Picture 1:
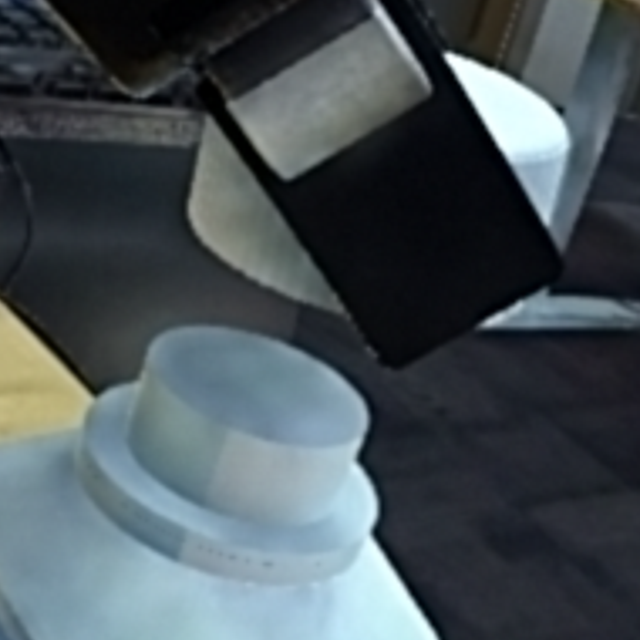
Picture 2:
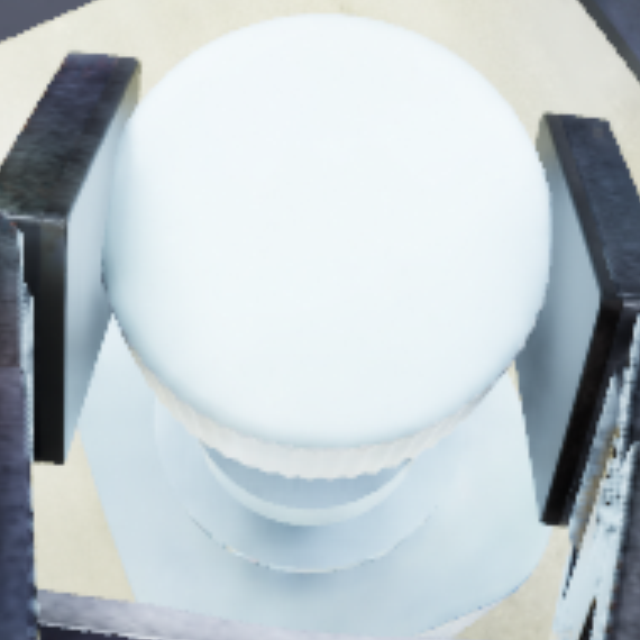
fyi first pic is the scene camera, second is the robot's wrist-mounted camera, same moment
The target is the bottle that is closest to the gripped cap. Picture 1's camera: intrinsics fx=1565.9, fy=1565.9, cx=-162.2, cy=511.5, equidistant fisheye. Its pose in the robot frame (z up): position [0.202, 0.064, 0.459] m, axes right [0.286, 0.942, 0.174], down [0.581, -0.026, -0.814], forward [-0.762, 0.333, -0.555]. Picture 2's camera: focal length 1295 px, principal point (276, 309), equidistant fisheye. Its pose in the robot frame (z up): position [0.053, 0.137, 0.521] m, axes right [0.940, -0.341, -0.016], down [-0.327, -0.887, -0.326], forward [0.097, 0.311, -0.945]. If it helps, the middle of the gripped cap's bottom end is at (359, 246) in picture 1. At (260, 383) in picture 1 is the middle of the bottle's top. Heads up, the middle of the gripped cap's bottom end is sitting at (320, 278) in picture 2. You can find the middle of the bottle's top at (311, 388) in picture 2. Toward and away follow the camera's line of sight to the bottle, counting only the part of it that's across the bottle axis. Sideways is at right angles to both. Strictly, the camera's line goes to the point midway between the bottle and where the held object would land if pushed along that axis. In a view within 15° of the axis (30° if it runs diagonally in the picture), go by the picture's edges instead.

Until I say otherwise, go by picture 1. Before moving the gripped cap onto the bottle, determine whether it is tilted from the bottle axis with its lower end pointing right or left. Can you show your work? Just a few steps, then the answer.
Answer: Lower end at (359, 246)
10 mm back along its center line: (378, 166)
If it were straight, that would be at (385, 167)
The difference has a component of 7.7 px left
At about 8.81 px/mm, that's 7.7 / 8.81 = 0.9 mm
Its top leans asin(0.9 / 10) = 5° that way, so its lower end points right
So: Right
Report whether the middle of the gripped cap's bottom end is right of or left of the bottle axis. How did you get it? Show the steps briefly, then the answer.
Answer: Lower end at (359, 246), bottle at (260, 383)
Gap along the axis ≈ 20.3 mm
Pushed straight on, it lands at (305, 396)
Its miss has a component of 46.8 px right
Scale that way ≈ 8.24 px/mm
Offset = 46.8 / 8.24 = 5.7 mm
So: Right
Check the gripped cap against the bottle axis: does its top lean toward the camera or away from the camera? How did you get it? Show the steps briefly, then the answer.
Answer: If it were straight, the gripped cap would be seen about 71° from end-on
It's seen about 68° from end-on
Its top leans 71 - 68 = 3° toward the camera, so its lower end points away from the camera
So: Toward
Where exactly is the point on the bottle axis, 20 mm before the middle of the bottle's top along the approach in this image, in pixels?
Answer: (310, 235)
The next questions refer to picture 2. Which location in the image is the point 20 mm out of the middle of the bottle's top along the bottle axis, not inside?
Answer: (312, 334)
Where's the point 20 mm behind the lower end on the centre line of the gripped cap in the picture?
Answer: (326, 218)
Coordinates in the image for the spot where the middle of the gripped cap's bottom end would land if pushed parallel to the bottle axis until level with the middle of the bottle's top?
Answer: (317, 339)
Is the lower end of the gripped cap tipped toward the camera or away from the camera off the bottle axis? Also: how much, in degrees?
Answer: Away, 6°
